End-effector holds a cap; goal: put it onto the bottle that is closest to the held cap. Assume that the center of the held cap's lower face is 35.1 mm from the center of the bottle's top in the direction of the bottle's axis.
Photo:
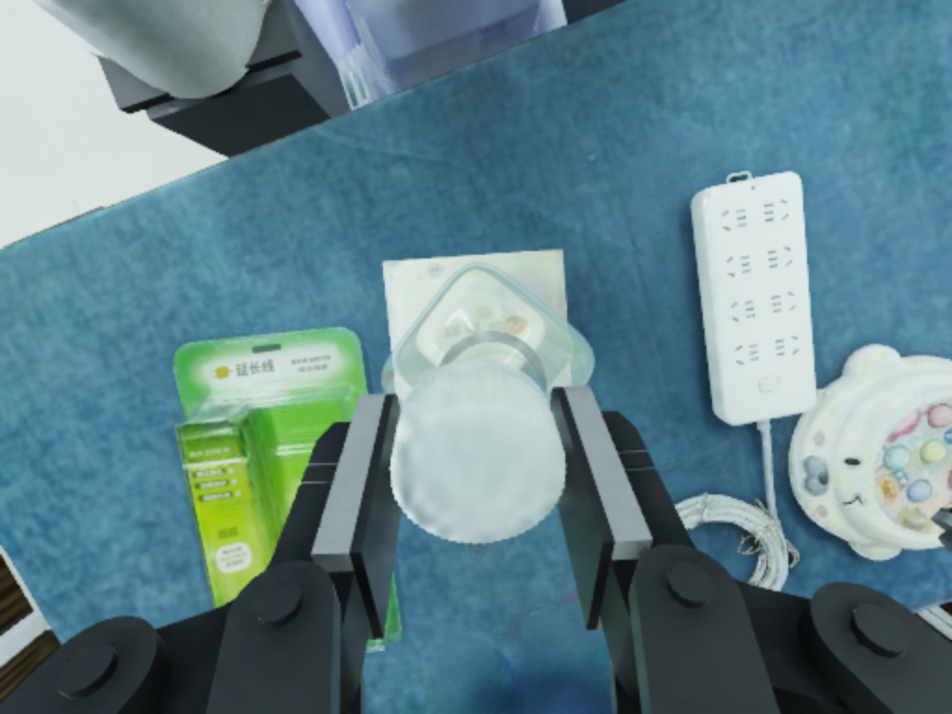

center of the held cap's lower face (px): (475, 426)
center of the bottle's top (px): (490, 387)
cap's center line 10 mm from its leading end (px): (477, 455)
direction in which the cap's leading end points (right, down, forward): [-0.03, -0.43, 0.90]
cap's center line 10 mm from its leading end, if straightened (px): (476, 443)
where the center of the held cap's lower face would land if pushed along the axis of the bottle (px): (474, 387)

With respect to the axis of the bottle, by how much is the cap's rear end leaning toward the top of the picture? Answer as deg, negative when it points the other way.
-16

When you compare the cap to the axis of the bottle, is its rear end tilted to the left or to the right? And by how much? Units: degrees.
1° right

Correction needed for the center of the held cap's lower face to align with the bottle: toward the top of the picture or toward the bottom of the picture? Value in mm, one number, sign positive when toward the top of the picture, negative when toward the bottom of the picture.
0
